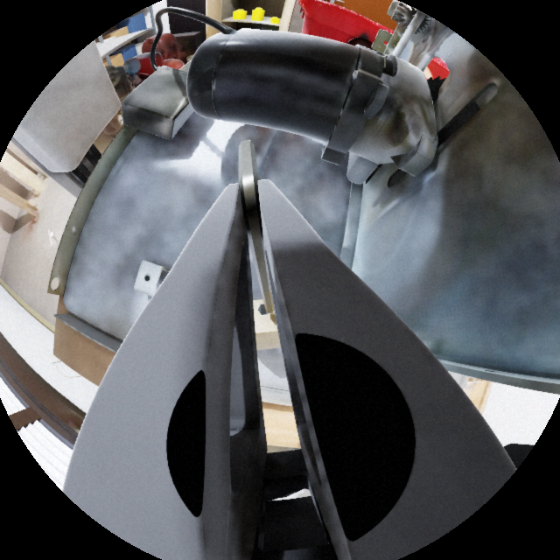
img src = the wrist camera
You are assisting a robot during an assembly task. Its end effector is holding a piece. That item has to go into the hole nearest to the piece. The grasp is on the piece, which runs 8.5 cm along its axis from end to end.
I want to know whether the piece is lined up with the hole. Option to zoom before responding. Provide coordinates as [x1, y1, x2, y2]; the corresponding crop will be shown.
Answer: [220, 250, 320, 350]
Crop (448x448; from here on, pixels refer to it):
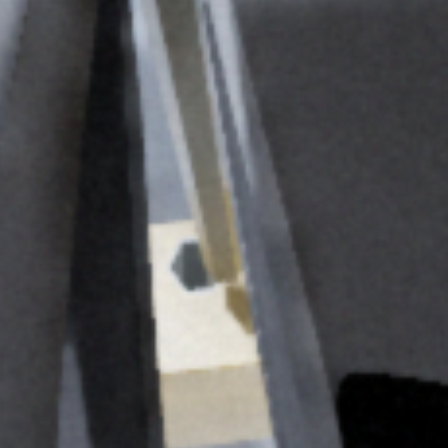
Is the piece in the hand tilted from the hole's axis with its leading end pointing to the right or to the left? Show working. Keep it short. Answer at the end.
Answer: Leading end at x=224, y=264
50 mm back along its center line: x=186, y=50
If it were straight, that would be at x=236, y=22
The difference has a component of 49.4 px to the left
At about 12.03 px/mm, that's 49.4 / 12.03 = 4.1 mm
Its rear end leans asin(4.1 / 50) = 5° that way, so its leading end points to the right
=> right
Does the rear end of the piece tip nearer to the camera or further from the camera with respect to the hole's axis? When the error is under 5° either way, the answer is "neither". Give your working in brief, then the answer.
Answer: Leading end at x=224, y=264
50 mm back along its center line: x=186, y=50
If it were straight, that would be at x=236, y=22
The difference has a component of 27.0 px nearer to the camera
At about 9.62 px/mm, that's 27.0 / 9.62 = 2.8 mm
Its rear end leans asin(2.8 / 50) = 3° that way, so its leading end points further from the camera
=> neither
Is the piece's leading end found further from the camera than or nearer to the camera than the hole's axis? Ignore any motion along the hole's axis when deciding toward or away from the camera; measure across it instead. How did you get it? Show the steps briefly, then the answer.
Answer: Leading end at x=224, y=264, hole at x=197, y=264
Gap along the axis ≈ 7.2 mm
Pushed straight in, it lands at x=224, y=285
Its miss has a component of 20.7 px nearer to the camera
Scale that way ≈ 6.72 px/mm
Offset = 20.7 / 6.72 = 3.1 mm
=> nearer
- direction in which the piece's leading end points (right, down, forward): [0.02, 0.47, 0.88]
